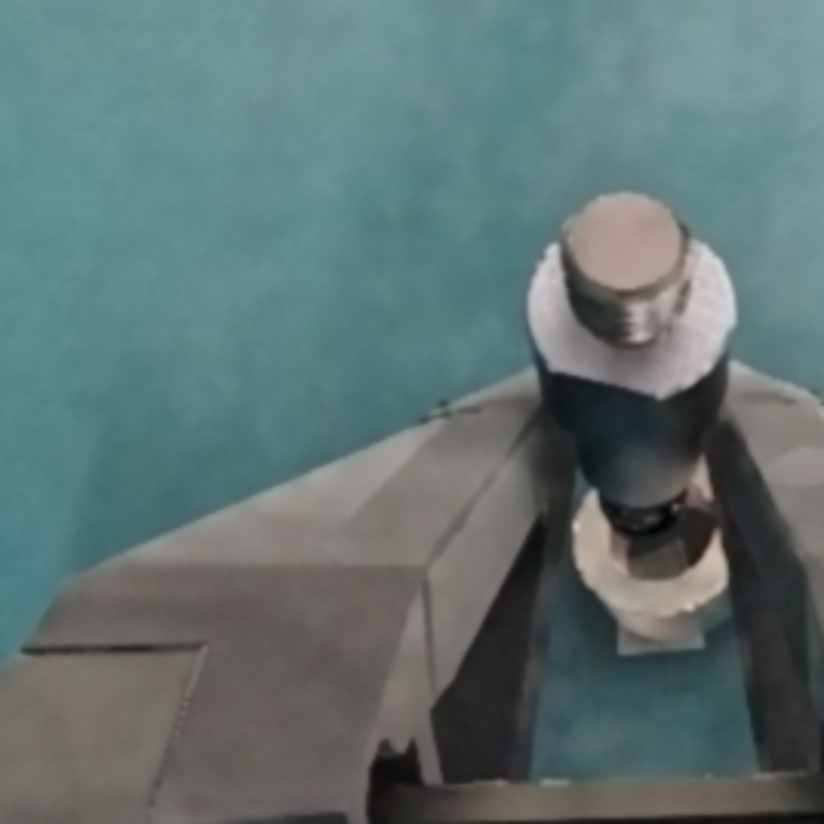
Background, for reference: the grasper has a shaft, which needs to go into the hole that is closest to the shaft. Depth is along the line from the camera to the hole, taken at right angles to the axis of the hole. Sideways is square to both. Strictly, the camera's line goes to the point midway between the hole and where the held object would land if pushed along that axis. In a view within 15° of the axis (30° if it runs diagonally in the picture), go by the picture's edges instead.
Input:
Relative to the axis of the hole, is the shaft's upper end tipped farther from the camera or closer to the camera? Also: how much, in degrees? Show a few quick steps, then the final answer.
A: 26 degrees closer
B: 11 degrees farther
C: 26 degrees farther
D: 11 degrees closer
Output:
Leading end at [644, 502]
50 mm back along its center line: [632, 331]
If it were straight, that would be at [520, 298]
The difference has a component of 75.7 px closer to the camera
At about 8.11 px/mm, that's 75.7 / 8.11 = 9.3 mm
Its upper end leans asin(9.3 / 50) = 11° that way, so its leading end points farther from the camera
Answer: D
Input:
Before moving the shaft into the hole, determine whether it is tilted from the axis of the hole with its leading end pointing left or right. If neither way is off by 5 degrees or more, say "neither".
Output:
left
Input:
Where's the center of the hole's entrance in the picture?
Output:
[661, 528]
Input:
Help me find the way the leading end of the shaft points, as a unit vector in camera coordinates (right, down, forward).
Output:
[-0.05, 0.41, 0.91]
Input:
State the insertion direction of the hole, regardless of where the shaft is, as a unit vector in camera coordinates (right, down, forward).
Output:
[0.18, 0.47, 0.86]
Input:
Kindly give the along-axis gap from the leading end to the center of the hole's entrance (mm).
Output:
8.4
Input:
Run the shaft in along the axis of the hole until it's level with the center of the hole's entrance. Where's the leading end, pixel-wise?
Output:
[659, 527]
